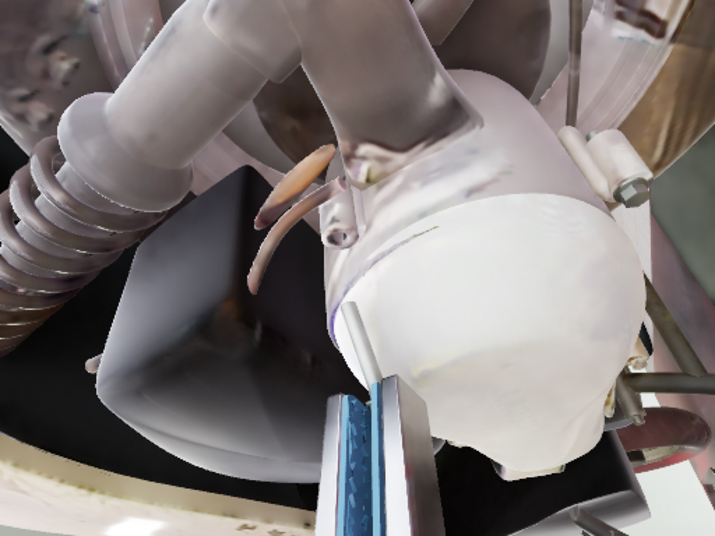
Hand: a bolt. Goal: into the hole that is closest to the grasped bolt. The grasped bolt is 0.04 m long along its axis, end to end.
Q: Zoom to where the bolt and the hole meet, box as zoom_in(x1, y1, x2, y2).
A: zoom_in(220, 170, 440, 390)
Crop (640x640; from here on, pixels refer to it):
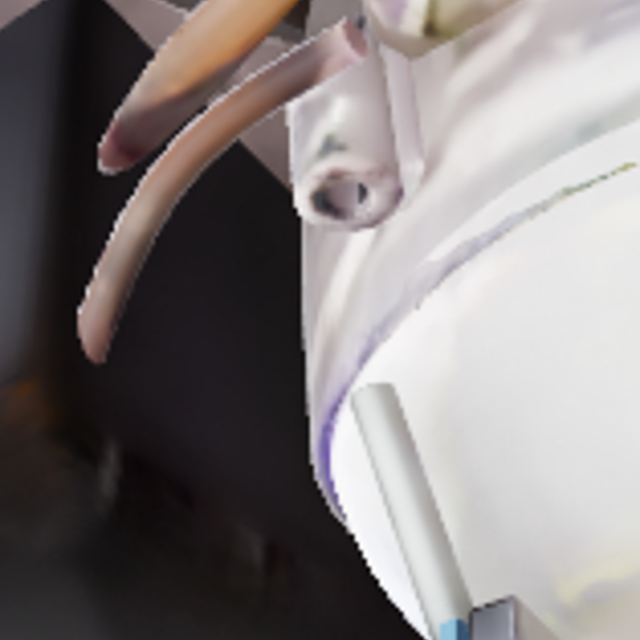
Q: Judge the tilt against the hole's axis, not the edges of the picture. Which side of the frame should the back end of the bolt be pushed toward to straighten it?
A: Left
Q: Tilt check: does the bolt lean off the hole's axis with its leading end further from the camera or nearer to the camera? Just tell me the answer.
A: Nearer
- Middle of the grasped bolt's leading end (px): (369, 388)
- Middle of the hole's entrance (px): (349, 199)
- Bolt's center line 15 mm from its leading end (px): (410, 504)
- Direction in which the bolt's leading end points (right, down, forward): [-0.33, -0.89, 0.33]
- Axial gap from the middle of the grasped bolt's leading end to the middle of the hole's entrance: 30.1 mm
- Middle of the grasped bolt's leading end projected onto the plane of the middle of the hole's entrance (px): (353, 202)
